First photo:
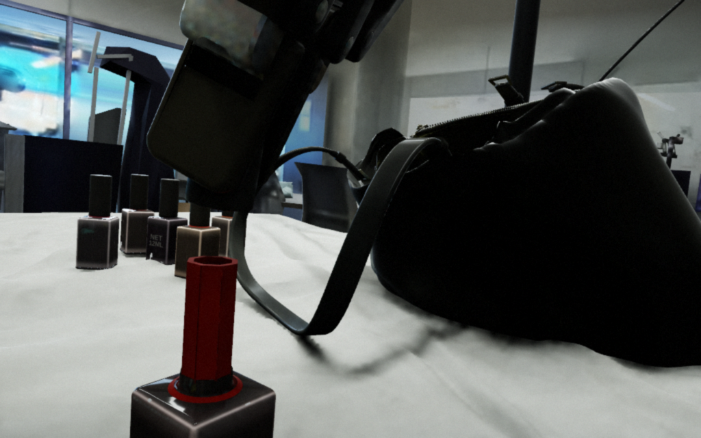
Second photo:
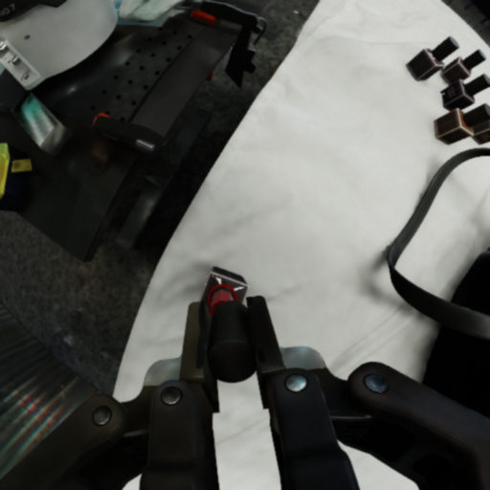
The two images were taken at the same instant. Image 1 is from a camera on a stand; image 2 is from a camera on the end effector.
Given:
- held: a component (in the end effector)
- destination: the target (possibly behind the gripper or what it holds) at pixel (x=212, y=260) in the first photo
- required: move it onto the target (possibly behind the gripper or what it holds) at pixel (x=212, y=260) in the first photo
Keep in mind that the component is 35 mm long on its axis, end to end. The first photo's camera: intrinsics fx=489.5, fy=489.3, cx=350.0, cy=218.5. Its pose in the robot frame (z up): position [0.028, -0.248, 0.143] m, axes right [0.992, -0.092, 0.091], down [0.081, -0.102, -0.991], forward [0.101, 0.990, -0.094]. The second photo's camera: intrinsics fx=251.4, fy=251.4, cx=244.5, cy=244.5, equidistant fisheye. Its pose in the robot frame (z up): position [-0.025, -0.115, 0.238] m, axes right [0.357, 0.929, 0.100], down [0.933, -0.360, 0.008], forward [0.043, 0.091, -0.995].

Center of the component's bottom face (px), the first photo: (219, 203)
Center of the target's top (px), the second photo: (222, 312)
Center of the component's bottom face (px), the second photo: (231, 318)
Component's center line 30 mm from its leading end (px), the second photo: (231, 355)
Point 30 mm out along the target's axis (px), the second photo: (223, 334)
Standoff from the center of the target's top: 14 mm
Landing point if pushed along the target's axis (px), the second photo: (229, 309)
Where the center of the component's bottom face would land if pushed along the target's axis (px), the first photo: (215, 257)
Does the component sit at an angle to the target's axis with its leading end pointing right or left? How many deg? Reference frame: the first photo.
Left, 5.0 degrees
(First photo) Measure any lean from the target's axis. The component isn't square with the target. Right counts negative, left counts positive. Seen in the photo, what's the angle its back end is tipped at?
-5.0°
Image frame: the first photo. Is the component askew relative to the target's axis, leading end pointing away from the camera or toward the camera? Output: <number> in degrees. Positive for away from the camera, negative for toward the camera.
6.0
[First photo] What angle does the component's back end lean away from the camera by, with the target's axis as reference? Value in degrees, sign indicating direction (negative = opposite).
-6.0
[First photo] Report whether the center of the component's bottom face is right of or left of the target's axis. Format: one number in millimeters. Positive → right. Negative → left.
1
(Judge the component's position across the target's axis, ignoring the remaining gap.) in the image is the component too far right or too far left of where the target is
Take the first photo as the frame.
too far right
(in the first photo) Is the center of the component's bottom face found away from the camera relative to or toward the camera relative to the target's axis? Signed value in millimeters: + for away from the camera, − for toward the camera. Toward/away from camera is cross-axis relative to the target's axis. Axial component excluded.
4
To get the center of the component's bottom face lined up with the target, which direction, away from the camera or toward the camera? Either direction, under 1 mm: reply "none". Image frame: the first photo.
Toward
